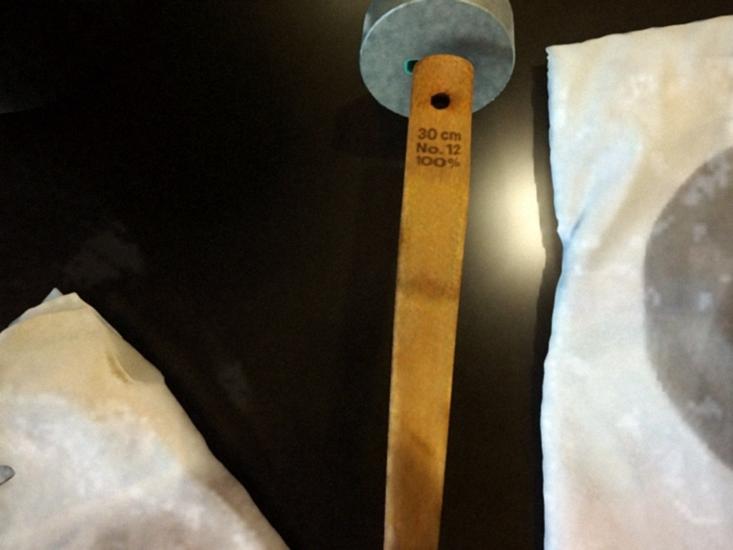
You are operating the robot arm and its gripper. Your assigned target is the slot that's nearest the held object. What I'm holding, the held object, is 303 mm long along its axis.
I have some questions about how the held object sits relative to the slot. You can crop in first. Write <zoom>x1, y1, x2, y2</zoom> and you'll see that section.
<zoom>180, 0, 530, 350</zoom>
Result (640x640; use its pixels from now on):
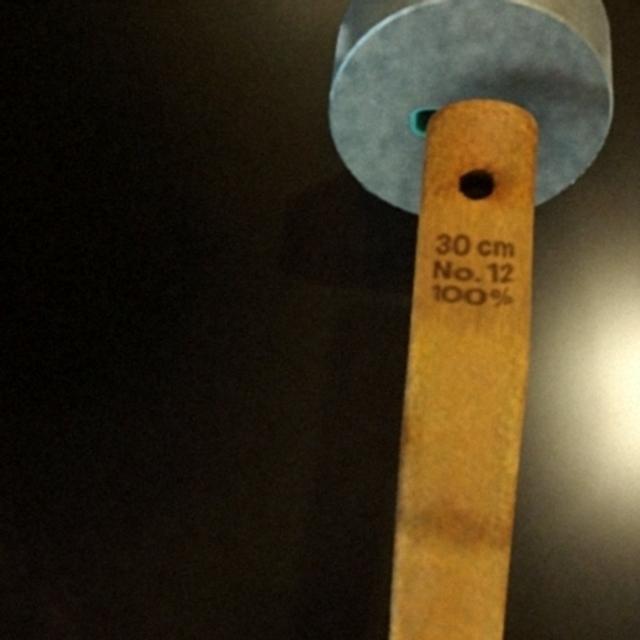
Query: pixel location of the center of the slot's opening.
[467, 124]
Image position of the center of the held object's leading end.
[482, 111]
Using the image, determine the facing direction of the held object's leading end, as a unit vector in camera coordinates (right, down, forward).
[0.10, -0.95, 0.30]
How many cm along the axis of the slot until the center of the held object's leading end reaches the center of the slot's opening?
0.88 cm
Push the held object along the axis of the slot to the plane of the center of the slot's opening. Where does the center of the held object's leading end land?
[483, 80]
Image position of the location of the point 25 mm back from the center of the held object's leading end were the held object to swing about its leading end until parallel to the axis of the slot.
[478, 204]
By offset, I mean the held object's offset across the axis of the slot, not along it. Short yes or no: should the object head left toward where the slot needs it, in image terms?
Yes
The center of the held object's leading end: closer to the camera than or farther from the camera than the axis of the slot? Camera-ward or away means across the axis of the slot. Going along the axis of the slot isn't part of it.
closer
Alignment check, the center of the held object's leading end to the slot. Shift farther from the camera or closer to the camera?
farther
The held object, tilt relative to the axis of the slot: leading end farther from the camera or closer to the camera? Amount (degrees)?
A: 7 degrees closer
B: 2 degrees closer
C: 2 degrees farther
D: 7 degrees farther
A
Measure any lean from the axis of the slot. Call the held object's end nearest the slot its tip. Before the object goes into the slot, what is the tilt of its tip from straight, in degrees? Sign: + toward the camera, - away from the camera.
+7°
